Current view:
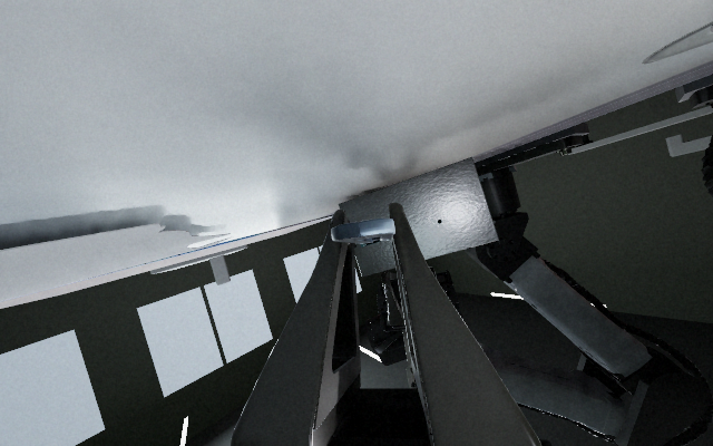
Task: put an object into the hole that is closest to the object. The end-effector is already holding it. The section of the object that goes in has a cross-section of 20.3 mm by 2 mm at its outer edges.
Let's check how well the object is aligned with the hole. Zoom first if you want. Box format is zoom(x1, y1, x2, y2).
zoom(330, 200, 450, 320)
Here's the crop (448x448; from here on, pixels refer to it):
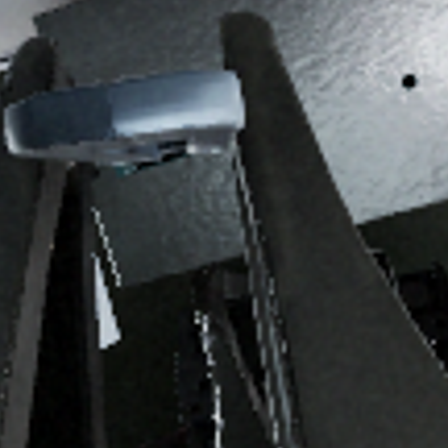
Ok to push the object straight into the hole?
No. Swing the object's tail end 3° left and 10° down in the image, pivoting on its leading end. Twist it 9° counterclockwise, as seen from its tail end. Shift the object 6.9 mm left and 5.4 mm down in the image. Then guide it straight in.
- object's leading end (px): [182, 148]
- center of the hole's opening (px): [163, 155]
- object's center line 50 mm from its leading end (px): [167, 139]
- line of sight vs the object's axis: 3°
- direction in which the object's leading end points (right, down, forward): [0.15, 0.10, 0.98]
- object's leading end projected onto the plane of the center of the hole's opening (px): [191, 135]
